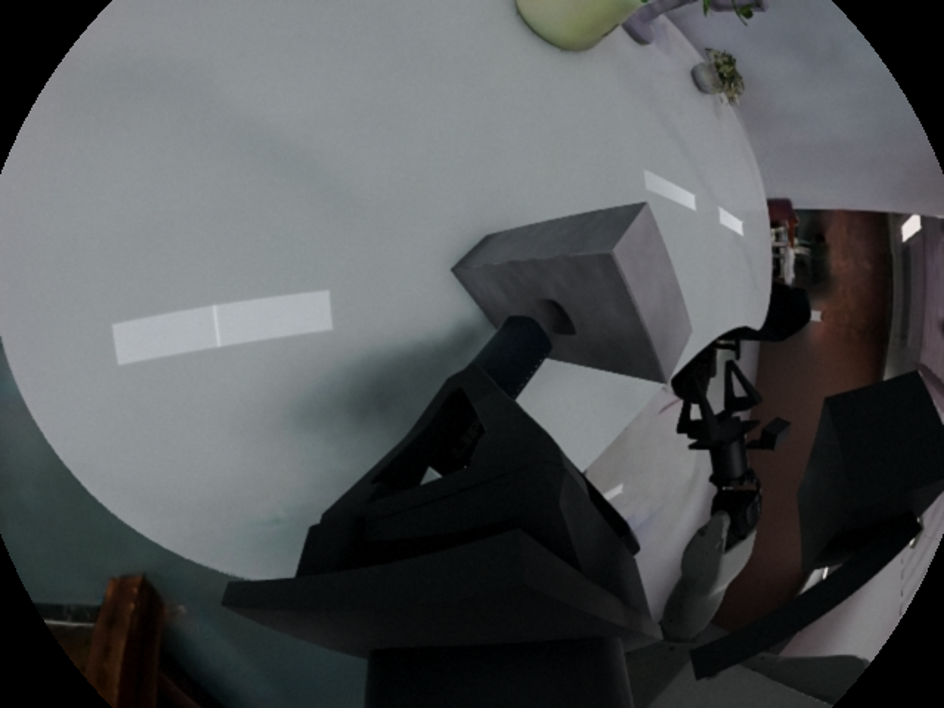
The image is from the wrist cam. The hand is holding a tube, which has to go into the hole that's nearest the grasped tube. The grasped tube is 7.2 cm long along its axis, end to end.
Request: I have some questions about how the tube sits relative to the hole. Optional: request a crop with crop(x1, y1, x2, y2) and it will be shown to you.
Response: crop(410, 250, 660, 500)
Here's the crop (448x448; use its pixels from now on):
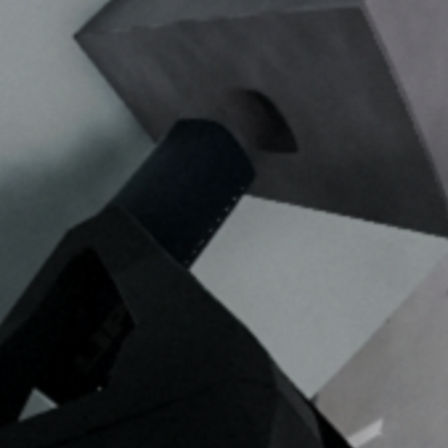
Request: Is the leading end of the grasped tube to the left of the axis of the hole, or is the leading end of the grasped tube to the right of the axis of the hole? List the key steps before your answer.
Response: Leading end at [217, 149], hole at [258, 121]
Gap along the axis ≈ 11.1 mm
Pushed straight in, it lands at [242, 119]
Its miss has a component of 13.8 px to the left
Scale that way ≈ 3.98 px/mm
Offset = 13.8 / 3.98 = 3.5 mm
=> left
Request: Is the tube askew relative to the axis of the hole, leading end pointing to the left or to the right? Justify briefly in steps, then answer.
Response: Leading end at [217, 149]
50 mm back along its center line: [93, 308]
If it were straight, that would be at [87, 306]
The difference has a component of 6.4 px to the right
At about 4.49 px/mm, that's 6.4 / 4.49 = 1.4 mm
Its tail end leans asin(1.4 / 50) = 2° that way, so its leading end points to the left
=> left
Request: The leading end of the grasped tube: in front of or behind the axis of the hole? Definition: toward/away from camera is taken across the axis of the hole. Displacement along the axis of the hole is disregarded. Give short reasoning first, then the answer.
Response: Leading end at [217, 149], hole at [258, 121]
Gap along the axis ≈ 11.1 mm
Pushed straight in, it lands at [242, 119]
Its miss has a component of 8.1 px away from the viewer
Scale that way ≈ 1.91 px/mm
Offset = 8.1 / 1.91 = 4.2 mm
=> behind
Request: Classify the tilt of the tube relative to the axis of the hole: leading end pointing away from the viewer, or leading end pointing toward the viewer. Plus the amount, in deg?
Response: away, 4°
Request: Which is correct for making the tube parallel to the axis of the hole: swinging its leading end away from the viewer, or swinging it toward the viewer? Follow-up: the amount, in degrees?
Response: toward, 4°
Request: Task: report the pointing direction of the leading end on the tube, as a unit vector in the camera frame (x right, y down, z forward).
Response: [0.60, -0.72, 0.35]
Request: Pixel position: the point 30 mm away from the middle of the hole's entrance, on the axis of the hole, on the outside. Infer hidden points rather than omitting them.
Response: [186, 210]
